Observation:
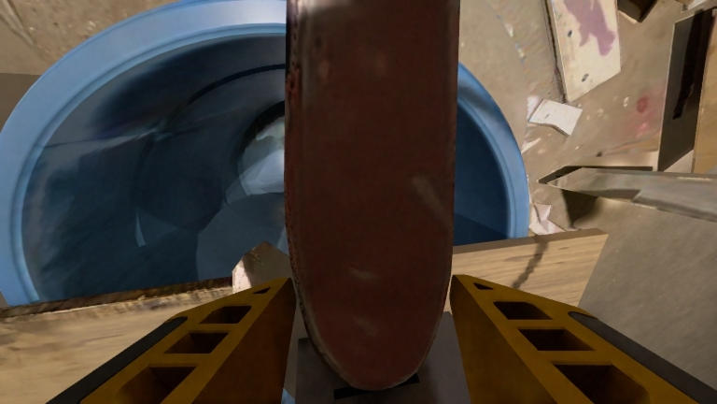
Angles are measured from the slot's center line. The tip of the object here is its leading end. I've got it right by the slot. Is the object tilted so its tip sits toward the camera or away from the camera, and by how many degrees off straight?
Tip away from the camera, 4.0°
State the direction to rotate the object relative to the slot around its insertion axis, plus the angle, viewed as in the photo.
counterclockwise, 11.8°
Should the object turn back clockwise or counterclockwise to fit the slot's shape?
counterclockwise
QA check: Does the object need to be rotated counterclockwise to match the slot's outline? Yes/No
Yes
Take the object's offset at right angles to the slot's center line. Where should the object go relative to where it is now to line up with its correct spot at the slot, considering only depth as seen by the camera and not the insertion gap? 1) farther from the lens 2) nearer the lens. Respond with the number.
1
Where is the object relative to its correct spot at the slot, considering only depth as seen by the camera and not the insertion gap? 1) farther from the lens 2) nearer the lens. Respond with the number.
2
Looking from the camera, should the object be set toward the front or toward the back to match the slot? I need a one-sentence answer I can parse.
It should be set toward the back.
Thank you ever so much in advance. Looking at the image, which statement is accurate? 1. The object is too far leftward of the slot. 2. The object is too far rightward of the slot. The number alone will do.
1
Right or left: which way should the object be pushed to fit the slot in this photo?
It should be pushed to the right.
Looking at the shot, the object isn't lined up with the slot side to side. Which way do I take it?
Right
